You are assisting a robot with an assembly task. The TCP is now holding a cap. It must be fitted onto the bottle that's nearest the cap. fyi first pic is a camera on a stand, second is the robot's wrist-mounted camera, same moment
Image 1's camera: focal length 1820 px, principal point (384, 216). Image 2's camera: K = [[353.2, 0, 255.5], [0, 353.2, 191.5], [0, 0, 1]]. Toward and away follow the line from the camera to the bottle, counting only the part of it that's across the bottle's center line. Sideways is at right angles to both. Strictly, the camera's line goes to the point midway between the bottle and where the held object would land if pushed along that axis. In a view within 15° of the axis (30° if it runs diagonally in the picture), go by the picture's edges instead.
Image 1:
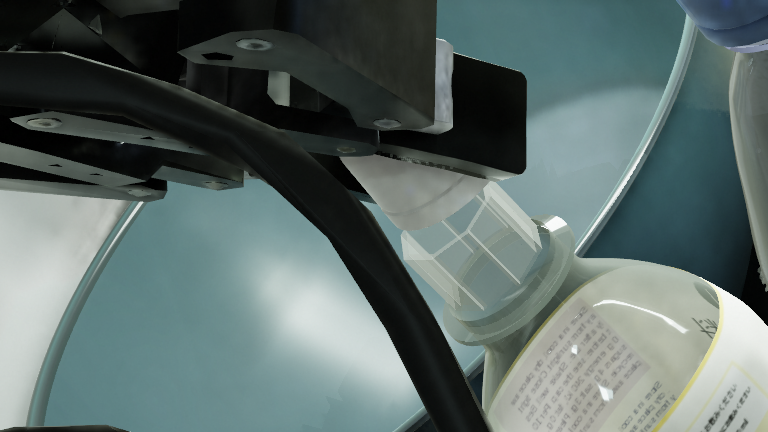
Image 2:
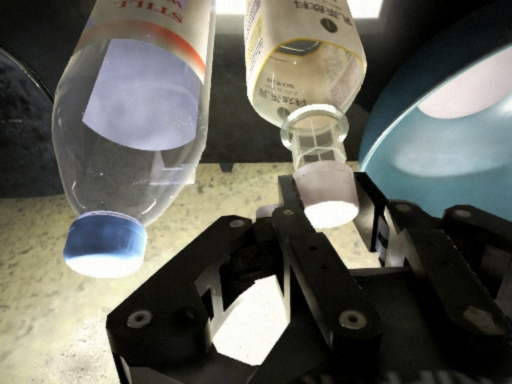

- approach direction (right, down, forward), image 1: [0.64, 0.64, 0.43]
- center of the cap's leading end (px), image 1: (450, 179)
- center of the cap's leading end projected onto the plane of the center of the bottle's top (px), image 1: (456, 185)
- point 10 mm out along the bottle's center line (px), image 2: (322, 181)
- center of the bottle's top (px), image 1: (444, 216)
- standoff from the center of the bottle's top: 2 mm
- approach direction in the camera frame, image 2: [-0.03, -0.82, 0.57]
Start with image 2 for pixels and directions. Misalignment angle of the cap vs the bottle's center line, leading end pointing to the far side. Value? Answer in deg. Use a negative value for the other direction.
-4
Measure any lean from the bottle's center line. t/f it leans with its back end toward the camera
false
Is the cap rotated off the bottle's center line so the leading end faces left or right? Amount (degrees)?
1° right
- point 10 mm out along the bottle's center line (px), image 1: (413, 183)
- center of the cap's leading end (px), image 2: (321, 178)
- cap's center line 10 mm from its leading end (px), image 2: (324, 196)
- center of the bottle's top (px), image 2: (319, 163)
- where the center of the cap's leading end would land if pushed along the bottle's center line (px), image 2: (321, 175)
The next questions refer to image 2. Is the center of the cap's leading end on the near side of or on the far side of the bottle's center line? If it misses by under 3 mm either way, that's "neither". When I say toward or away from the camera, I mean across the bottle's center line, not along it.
far side
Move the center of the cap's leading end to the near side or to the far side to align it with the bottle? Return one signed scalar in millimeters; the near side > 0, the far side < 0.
9
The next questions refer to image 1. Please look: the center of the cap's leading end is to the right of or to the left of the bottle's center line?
right
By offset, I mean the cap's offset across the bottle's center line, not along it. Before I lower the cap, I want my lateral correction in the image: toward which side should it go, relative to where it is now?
The left.
